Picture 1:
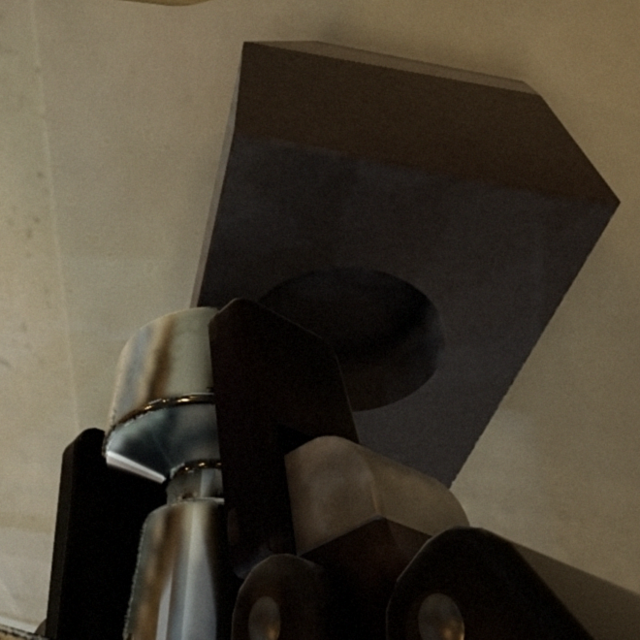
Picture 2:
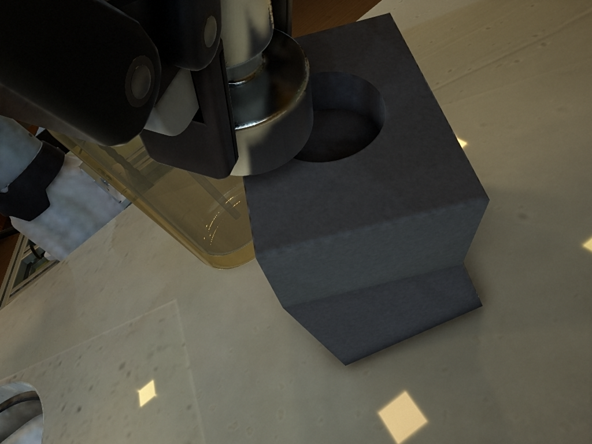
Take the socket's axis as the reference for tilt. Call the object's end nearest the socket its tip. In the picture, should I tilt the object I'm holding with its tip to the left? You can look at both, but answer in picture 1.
No
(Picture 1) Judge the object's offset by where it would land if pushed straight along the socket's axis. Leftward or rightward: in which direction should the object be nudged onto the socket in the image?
Rightward
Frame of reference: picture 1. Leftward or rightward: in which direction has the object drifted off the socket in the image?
Leftward
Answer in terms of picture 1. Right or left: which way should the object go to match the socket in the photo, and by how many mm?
Right, 22.3 mm
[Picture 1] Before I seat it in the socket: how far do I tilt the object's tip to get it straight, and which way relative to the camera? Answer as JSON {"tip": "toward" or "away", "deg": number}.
{"tip": "away", "deg": 4}
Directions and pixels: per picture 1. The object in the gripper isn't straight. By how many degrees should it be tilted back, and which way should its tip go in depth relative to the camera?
4°, tip away from the camera
